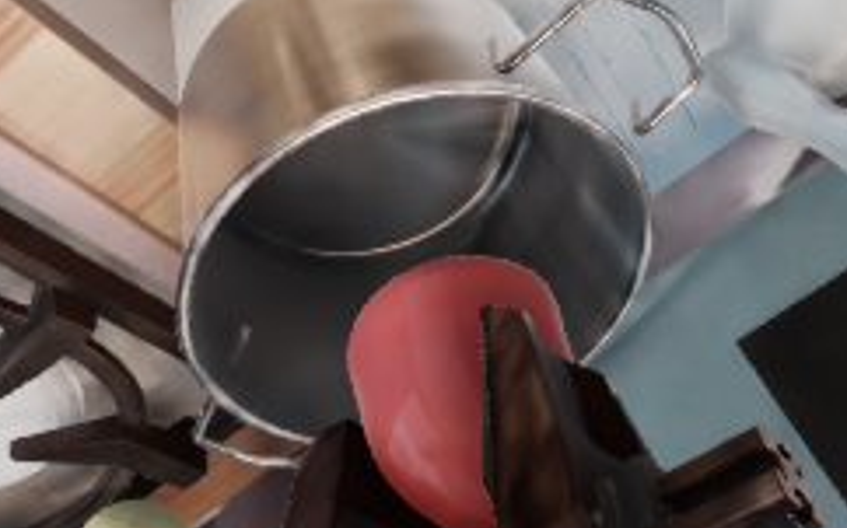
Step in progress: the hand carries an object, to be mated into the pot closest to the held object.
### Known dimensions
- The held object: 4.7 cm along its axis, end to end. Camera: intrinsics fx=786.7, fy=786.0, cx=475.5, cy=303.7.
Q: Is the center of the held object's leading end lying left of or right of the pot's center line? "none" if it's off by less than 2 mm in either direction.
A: none
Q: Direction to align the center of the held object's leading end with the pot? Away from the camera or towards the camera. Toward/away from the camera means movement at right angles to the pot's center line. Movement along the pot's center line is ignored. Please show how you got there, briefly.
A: Leading end at [444, 326], pot at [432, 303]
Gap along the axis ≈ 2.5 mm
Pushed straight in, it lands at [440, 317]
Its miss has a component of 15.1 px away from the camera
Scale that way ≈ 3.43 px/mm
Offset = 15.1 / 3.43 = 4.4 mm
Final answer: Towards
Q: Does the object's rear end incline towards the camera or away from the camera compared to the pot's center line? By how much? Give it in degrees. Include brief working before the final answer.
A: Leading end at [444, 326]
20 mm back along its center line: [475, 408]
If it were straight, that would be at [474, 404]
The difference has a component of 4.1 px away from the camera
At about 3.2 px/mm, that's 4.1 / 3.2 = 1.3 mm
Its rear end leans asin(1.3 / 20) = 4° that way, so its leading end points towards the camera
Final answer: Away, 4°
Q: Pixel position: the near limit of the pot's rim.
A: [359, 117]
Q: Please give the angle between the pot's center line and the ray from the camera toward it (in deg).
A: 47°
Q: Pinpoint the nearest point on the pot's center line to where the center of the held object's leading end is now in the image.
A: [435, 313]
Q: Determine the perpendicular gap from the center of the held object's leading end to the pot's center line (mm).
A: 4.5 mm
